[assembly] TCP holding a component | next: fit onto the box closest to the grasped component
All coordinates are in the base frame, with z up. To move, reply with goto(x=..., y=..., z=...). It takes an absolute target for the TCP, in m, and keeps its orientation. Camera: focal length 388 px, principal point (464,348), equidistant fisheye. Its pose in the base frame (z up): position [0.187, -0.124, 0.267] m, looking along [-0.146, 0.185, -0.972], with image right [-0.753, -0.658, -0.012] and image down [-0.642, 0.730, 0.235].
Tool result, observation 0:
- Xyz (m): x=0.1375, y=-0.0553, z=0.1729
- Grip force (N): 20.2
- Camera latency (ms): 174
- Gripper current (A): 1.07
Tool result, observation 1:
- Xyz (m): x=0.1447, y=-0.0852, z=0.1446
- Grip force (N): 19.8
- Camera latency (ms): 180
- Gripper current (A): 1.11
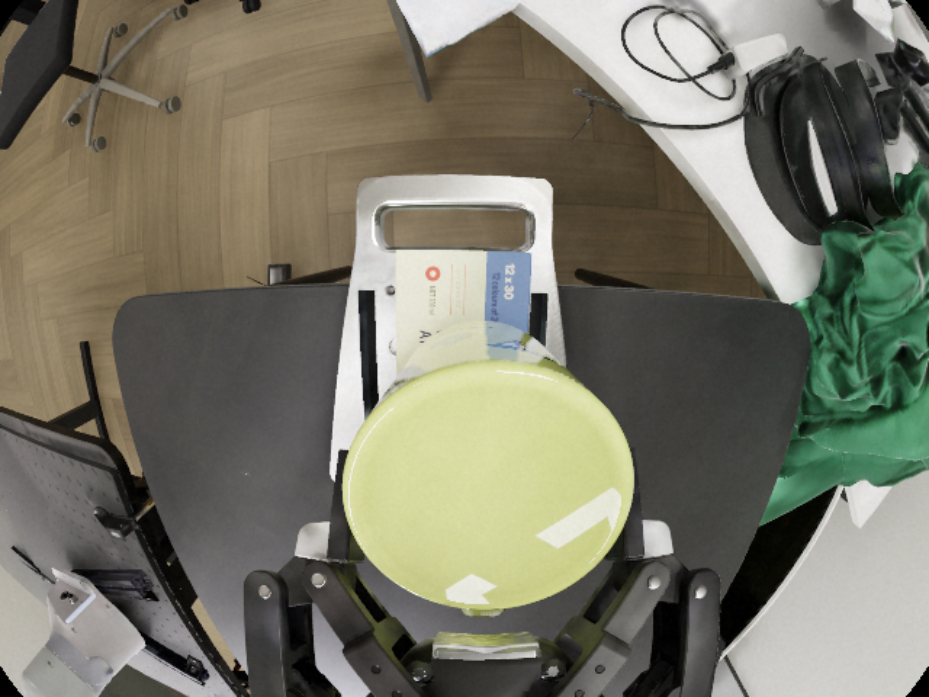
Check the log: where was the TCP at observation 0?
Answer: x=0.1375, y=-0.0553, z=0.1729
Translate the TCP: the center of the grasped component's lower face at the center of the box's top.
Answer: goto(x=0.1367, y=-0.0584, z=0.1227)
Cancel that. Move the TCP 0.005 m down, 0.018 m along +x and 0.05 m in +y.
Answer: goto(x=0.1627, y=-0.0352, z=0.1396)
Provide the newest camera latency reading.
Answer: 180 ms
